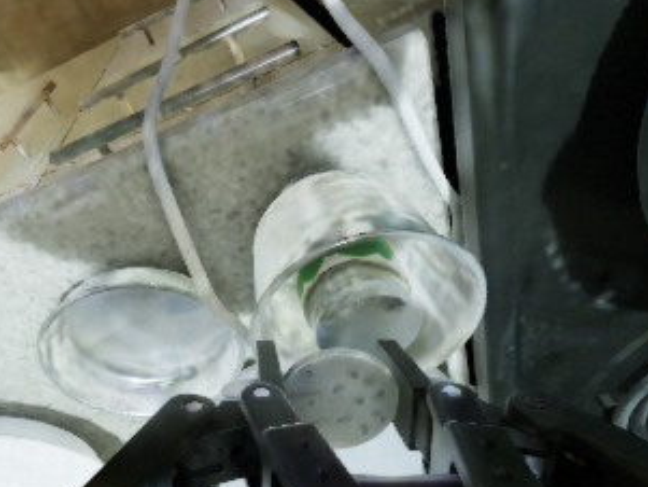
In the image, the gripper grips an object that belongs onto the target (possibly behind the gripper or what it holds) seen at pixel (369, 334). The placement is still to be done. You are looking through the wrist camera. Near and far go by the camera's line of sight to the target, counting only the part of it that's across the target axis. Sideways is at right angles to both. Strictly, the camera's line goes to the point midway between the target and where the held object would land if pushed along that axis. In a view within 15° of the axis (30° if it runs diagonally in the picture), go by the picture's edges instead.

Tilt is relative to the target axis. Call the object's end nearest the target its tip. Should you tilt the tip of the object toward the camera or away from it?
toward

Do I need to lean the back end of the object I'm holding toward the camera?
No.

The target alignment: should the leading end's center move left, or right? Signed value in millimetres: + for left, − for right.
-18.4

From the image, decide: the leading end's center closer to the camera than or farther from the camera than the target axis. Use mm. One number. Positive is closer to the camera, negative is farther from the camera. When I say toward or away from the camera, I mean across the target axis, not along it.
10.5

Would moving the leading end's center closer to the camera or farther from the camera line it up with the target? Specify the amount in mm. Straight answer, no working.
Farther, 10.5 mm

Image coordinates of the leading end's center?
(335, 395)

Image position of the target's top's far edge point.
(378, 364)

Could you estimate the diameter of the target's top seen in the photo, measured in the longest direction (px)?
108 px

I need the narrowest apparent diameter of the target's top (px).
67 px

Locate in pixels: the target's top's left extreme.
(318, 349)

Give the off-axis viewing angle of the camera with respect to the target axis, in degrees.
52°

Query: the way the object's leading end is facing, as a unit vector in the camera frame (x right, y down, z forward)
[0.03, -0.39, 0.92]

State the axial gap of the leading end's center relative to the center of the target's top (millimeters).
28.4 mm

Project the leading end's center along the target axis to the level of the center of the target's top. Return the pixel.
(316, 331)
